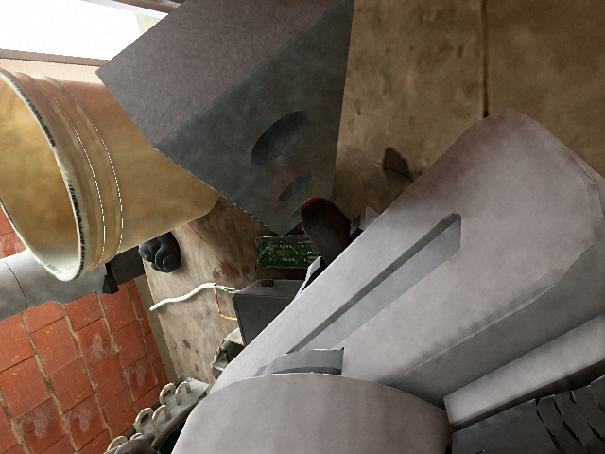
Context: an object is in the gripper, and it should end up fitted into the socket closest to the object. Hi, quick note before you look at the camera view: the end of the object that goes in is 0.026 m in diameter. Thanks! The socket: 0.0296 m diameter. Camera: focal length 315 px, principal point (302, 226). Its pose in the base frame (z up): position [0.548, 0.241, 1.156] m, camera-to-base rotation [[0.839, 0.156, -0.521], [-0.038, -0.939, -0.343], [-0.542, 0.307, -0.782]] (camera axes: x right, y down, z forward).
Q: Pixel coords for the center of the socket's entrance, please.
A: (295, 186)
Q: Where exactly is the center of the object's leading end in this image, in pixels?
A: (308, 201)
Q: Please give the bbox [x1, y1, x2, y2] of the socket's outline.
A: [278, 170, 313, 201]
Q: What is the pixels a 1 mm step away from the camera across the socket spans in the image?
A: 0.4
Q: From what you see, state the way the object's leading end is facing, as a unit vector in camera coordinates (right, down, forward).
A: [-0.54, -0.75, 0.37]
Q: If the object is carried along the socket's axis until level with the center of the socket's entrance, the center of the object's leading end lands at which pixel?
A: (295, 186)
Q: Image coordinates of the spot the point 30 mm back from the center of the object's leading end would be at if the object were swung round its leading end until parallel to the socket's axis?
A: (338, 237)
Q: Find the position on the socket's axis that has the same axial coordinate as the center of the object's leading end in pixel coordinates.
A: (308, 201)
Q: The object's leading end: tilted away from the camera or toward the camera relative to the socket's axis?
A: Away
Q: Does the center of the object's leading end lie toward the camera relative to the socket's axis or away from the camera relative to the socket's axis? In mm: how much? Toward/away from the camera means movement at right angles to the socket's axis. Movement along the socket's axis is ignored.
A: Can't tell exactly from this view: probably between 3.0 mm toward and 9.0 mm away. I'd look again from closer, or from another side.
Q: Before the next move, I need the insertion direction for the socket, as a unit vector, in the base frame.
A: [-0.72, 0.69, 0.00]
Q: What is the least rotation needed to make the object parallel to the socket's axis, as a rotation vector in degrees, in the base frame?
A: [9, 9, -6]
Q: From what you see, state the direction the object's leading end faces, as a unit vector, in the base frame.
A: [-0.77, 0.60, -0.23]
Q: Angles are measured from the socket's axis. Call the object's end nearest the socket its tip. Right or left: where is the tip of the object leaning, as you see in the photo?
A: right
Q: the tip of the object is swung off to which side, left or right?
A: right
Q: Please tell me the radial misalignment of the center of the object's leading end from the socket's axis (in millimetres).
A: 0.6 mm
